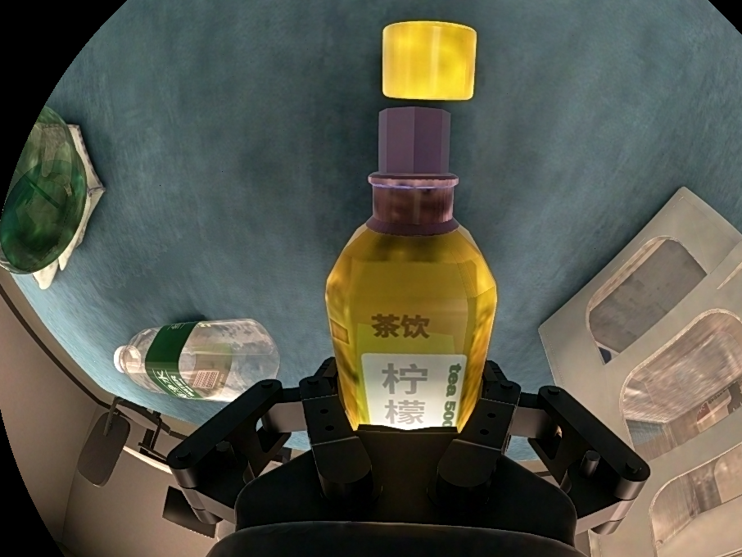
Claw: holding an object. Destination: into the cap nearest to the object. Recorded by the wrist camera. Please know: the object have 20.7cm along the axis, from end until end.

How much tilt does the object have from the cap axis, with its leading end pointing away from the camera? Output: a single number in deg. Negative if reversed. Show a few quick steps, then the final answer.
Leading end at x=414, y=111
50 mm back along its center line: x=412, y=245
If it were straight, that would be at x=413, y=231
The difference has a component of 17.6 px toward the camera
At about 1.33 px/mm, that's 17.6 / 1.33 = 13.2 mm
Its back end leans asin(13.2 / 50) = 15° that way, so its leading end points away from the camera
Answer: 15
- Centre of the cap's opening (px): x=427, y=95
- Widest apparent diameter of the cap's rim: 77 px
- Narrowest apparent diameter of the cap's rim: 6 px
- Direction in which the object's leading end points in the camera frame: [0.02, -0.85, -0.53]
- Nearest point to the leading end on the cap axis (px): x=427, y=111
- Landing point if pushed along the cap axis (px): x=415, y=95
